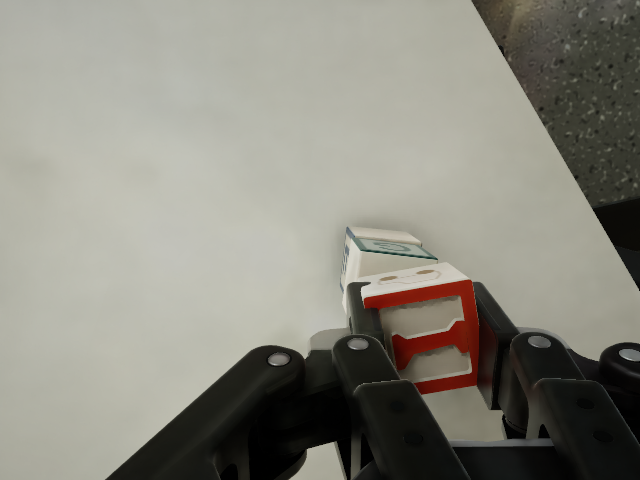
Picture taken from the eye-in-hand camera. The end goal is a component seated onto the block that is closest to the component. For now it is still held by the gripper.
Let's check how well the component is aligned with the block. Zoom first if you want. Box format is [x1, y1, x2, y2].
[290, 190, 470, 370]
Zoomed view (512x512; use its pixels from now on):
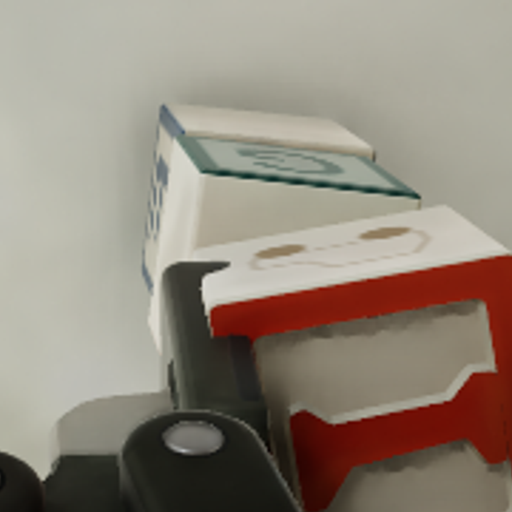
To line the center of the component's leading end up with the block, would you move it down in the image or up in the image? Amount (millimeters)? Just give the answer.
down, 0.3 mm
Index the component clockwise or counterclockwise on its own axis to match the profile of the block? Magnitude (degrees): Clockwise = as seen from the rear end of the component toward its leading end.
clockwise, 18 degrees
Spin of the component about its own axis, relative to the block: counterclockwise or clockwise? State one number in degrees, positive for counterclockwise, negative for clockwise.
18
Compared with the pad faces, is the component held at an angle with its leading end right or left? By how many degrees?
right, 2 degrees
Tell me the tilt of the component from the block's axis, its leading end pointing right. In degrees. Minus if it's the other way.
4
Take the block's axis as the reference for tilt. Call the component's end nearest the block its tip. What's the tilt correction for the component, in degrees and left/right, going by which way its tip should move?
4° left
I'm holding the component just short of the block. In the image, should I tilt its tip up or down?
Up
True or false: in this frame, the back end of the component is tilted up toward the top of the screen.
True
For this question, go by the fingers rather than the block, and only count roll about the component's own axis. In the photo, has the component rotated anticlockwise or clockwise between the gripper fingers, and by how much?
It has rotated 10° anticlockwise between the fingers.
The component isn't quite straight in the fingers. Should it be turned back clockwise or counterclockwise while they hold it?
It should be turned back clockwise, 10 degrees.
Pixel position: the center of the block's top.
(296, 293)
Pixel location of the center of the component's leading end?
(340, 352)
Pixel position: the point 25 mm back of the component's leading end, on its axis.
(377, 415)
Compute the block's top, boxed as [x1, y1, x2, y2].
[168, 168, 426, 413]
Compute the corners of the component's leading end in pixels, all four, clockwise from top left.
(189, 248), (449, 202), (488, 454), (233, 497)
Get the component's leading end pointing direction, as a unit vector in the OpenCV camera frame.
[0.01, -0.12, 0.99]
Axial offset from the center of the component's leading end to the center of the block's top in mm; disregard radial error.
26.9 mm
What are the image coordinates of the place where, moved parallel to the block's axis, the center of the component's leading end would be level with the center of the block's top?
(294, 291)
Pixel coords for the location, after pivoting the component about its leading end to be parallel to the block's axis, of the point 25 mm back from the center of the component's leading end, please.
(396, 427)
